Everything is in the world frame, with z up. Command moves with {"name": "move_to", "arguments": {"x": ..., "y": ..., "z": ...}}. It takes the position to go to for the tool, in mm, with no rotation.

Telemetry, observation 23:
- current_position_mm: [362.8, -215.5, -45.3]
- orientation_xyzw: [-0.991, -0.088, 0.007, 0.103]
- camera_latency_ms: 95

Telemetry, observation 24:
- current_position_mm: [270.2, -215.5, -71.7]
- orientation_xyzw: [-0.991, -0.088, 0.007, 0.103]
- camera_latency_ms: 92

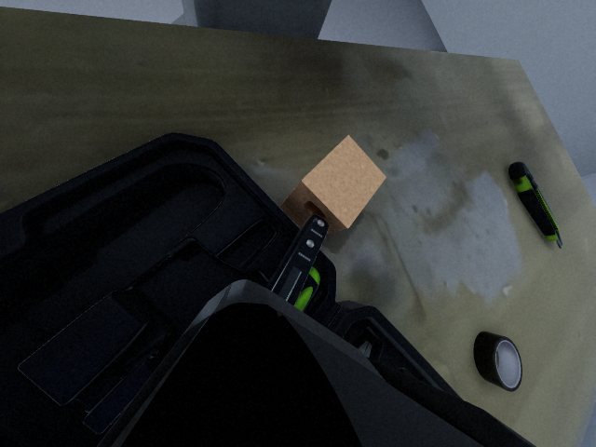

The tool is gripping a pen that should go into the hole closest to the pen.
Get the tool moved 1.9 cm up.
{"name": "move_to", "arguments": {"x": 270.2, "y": -215.5, "z": -52.7}}

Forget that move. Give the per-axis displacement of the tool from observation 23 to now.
[-92.6, 0.0, -26.4]
